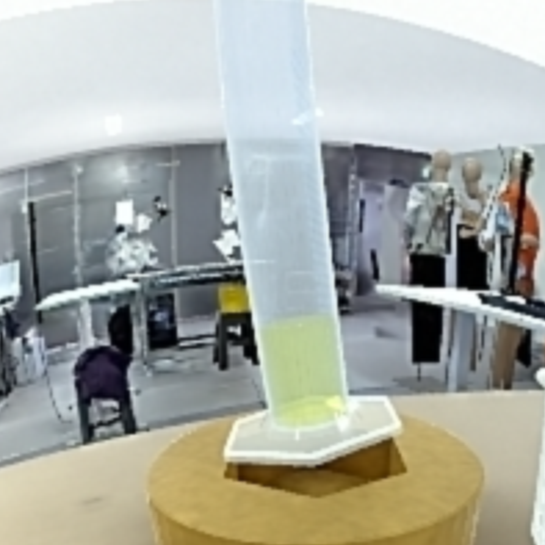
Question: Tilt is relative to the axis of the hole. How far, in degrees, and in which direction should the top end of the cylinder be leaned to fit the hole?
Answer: 8° to the right
